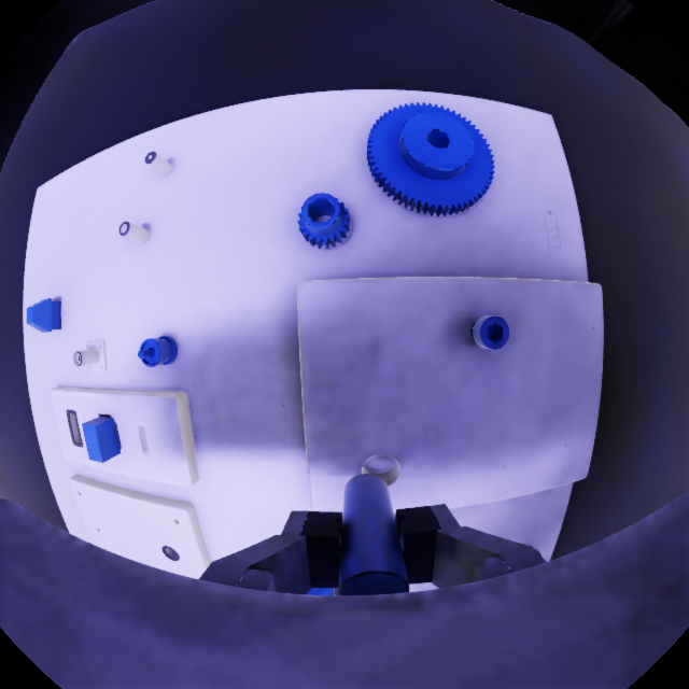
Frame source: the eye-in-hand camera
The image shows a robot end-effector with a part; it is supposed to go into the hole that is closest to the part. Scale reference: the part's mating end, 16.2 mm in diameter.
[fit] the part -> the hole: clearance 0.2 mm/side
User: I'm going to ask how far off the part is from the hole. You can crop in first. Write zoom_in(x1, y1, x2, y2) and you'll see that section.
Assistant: zoom_in(220, 370, 480, 630)
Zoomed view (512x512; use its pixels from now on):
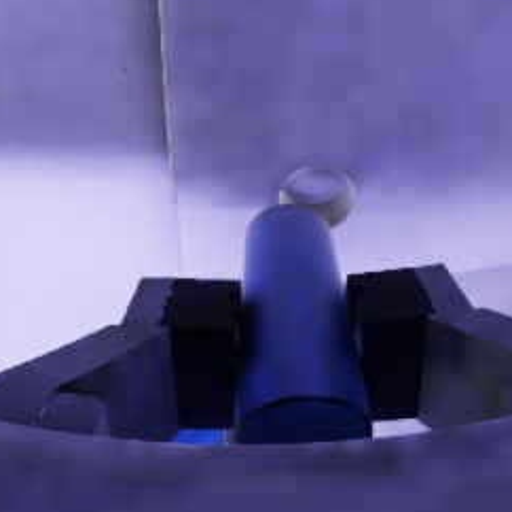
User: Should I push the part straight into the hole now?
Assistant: No. Shift the part 6.7 mm to the right and 3.8 mm away from the viewer. Then slide it straight in.
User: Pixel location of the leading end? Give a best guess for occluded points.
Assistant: (288, 240)
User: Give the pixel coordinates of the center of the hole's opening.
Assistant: (317, 199)
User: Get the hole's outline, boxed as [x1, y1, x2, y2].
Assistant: [279, 165, 354, 231]
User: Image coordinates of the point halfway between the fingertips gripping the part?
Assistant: (293, 311)
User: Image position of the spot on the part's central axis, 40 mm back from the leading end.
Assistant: (297, 389)
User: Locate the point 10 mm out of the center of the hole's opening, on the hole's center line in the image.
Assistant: (320, 221)
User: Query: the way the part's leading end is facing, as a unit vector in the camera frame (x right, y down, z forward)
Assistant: [0.03, -0.05, 1.00]
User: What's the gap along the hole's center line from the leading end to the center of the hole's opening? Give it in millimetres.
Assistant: 22.6 mm
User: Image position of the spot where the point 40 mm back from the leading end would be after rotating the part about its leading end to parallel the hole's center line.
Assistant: (296, 391)
